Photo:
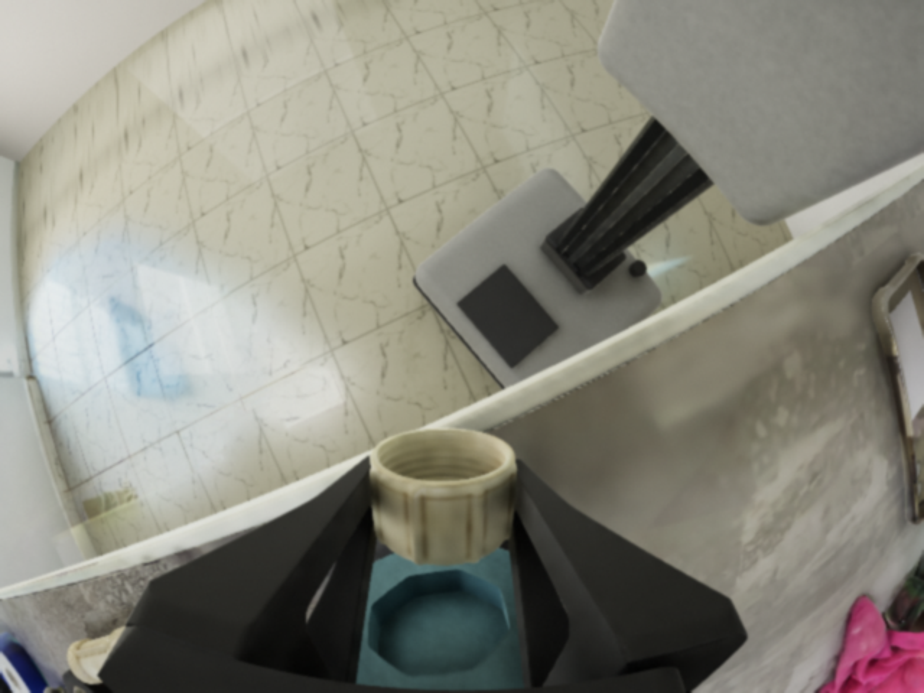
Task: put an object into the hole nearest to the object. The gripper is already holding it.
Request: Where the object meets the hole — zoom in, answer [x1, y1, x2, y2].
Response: [270, 323, 640, 693]
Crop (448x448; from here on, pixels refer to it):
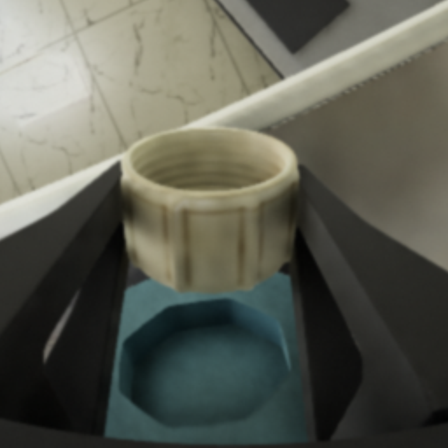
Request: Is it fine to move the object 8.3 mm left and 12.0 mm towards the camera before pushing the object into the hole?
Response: No. Swing the object's tail end 9° left and 4° towards the camera, pivoting on its leading end. Then make that move, and push it straight in.
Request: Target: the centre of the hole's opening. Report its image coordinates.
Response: [201, 357]
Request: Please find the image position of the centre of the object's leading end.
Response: [210, 251]
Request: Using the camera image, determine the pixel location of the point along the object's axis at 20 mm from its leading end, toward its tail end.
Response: [209, 175]
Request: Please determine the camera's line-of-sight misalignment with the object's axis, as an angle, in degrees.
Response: 56°
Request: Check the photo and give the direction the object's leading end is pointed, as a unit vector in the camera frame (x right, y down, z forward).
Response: [0.00, 0.99, 0.15]
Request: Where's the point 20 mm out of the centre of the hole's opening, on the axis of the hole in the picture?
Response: [185, 303]
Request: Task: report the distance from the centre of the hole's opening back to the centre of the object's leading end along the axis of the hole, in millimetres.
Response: 23.8 mm
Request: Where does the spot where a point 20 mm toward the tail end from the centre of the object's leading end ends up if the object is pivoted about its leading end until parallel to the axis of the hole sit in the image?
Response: [195, 181]
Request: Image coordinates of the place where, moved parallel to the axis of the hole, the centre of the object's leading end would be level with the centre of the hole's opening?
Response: [225, 317]
